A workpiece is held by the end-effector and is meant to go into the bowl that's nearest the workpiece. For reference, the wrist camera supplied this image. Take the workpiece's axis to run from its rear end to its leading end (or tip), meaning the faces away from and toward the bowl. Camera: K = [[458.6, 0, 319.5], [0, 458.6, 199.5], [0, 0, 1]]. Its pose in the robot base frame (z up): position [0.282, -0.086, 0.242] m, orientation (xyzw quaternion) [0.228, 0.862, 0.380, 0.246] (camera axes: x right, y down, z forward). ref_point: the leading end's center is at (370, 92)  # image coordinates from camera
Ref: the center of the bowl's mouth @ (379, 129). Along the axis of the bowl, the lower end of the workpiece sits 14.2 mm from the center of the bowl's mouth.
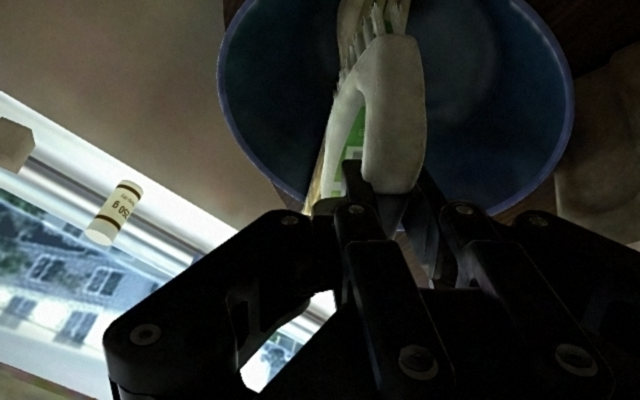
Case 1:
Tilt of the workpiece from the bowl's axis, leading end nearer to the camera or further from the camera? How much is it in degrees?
6° nearer
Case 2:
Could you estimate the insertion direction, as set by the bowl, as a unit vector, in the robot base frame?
[0.00, 0.00, -1.00]
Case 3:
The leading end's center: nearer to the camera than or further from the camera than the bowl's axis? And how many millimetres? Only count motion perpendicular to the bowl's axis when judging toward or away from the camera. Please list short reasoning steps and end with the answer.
Leading end at (370, 92), bowl at (379, 129)
Gap along the axis ≈ 14.2 mm
Pushed straight in, it lands at (376, 72)
Its miss has a component of 54.2 px nearer to the camera
Scale that way ≈ 1.62 px/mm
Offset = 54.2 / 1.62 = 33.5 mm
Final answer: 33.5 mm nearer
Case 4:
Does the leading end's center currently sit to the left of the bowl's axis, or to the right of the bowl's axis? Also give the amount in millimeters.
8.4 mm left
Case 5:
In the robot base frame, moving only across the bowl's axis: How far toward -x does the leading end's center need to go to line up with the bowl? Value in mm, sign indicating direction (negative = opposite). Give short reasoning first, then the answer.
Move to the right ≈ 8.4 mm, along [-0.73, 0.68, 0.00]
Move further from the camera ≈ 33.4 mm, along [0.68, 0.73, 0.00]
x: 8.4 × -0.73 + 33.4 × 0.68 = 16.6 mm
Final answer: -16.6
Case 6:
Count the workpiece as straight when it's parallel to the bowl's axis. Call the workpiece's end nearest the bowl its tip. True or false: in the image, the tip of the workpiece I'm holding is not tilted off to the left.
False
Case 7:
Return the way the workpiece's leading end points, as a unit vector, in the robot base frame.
[0.12, -0.26, -0.96]
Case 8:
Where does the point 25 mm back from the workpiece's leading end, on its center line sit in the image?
(374, 138)
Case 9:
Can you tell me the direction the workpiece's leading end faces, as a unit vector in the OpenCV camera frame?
[0.00, -0.87, 0.50]
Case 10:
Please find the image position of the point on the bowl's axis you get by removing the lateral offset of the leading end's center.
(374, 149)
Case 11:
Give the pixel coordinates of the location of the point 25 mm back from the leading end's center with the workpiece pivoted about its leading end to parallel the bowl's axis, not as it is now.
(359, 131)
